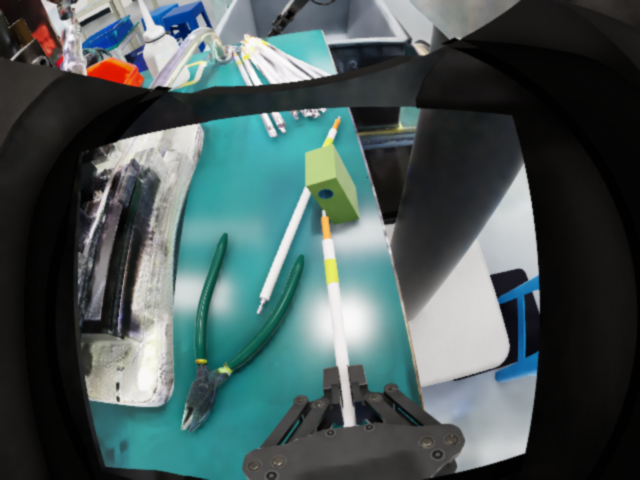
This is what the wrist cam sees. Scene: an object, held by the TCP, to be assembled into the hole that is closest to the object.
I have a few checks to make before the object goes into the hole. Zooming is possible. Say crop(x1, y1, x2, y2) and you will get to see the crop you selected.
crop(290, 160, 390, 260)
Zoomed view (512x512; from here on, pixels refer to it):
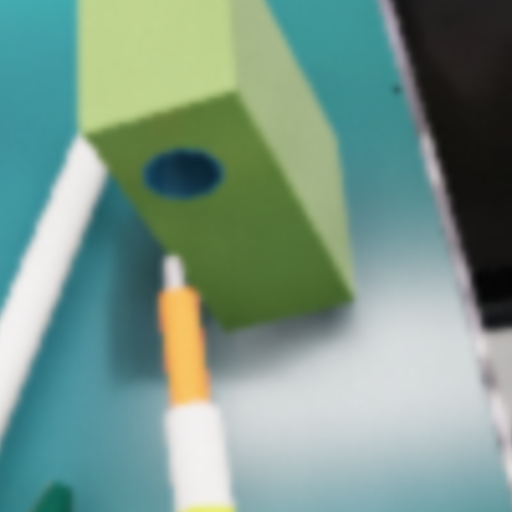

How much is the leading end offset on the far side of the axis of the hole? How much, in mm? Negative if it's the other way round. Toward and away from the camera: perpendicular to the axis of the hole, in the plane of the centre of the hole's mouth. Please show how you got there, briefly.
Leading end at (172, 260), hole at (183, 174)
Gap along the axis ≈ 11.4 mm
Pushed straight in, it lands at (169, 196)
Its miss has a component of 21.3 px to the far side
Scale that way ≈ 4.16 px/mm
Offset = 21.3 / 4.16 = 5.1 mm
Answer: +5.1

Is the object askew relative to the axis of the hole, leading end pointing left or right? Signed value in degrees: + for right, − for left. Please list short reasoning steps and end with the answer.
Leading end at (172, 260)
30 mm back along its center line: (196, 446)
If it were straight, that would be at (181, 447)
The difference has a component of 15.2 px right
At about 7.54 px/mm, that's 15.2 / 7.54 = 2.0 mm
Its back end leans asin(2.0 / 30) = 4° that way, so its leading end points left
Answer: -4
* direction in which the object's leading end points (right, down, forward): [-0.10, -0.87, 0.48]
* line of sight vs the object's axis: 56°
